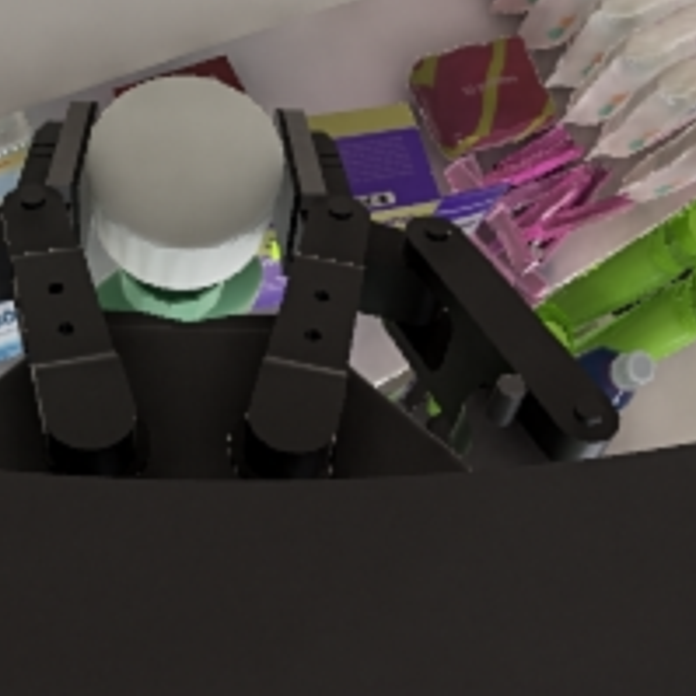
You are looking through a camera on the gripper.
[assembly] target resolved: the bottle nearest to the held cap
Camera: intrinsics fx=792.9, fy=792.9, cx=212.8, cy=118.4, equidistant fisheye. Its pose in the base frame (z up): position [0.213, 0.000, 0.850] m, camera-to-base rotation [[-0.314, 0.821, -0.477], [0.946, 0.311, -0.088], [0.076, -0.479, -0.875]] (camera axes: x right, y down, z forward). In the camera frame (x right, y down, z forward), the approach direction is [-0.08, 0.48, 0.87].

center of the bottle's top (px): (174, 251)
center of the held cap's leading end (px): (181, 208)
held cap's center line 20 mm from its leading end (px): (184, 180)
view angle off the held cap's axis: 18 degrees

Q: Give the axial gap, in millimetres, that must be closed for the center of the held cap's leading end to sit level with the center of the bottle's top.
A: Hard to tell at this size: about 49 to 76 mm. A closer look would help.
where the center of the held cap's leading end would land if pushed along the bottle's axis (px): (173, 287)
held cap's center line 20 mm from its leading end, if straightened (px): (184, 175)

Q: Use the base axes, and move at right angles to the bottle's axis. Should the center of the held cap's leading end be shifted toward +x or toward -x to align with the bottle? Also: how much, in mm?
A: -x, 12 mm

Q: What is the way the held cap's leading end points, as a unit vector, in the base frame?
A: [-0.06, -0.02, -1.00]

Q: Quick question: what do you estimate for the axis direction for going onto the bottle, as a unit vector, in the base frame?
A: [0.00, 0.00, -1.00]

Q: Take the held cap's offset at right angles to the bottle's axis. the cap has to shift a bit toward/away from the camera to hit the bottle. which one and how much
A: away, 13 mm

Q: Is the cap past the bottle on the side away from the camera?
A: No
